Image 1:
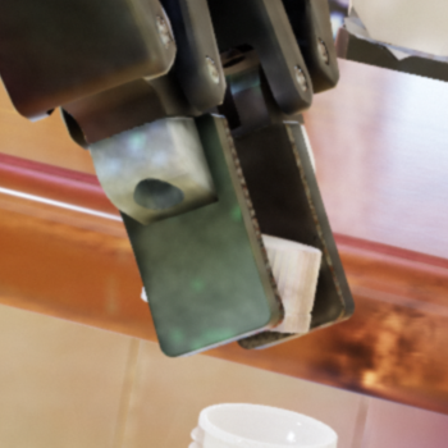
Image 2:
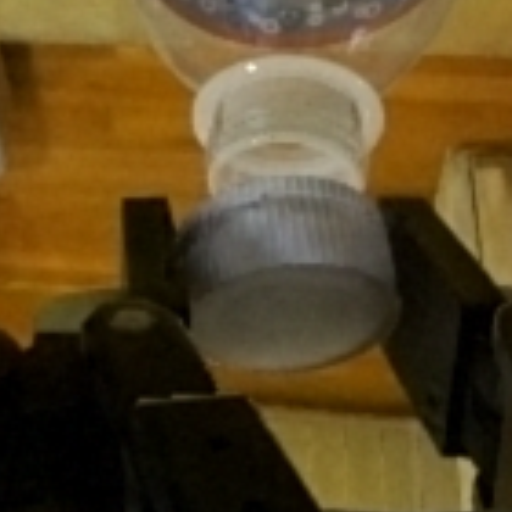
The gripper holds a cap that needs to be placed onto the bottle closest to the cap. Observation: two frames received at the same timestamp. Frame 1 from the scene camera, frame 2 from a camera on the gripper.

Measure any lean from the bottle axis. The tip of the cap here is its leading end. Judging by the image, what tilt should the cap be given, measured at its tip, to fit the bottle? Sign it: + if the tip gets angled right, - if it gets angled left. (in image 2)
9°

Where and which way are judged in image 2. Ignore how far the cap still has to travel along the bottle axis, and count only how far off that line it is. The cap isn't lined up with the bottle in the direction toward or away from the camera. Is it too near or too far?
Too near

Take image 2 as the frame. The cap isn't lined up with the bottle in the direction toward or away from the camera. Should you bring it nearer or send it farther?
Farther

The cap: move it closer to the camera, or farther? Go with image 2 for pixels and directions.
Farther

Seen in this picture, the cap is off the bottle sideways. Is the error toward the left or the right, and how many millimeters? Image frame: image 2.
Toward the left, 1 mm
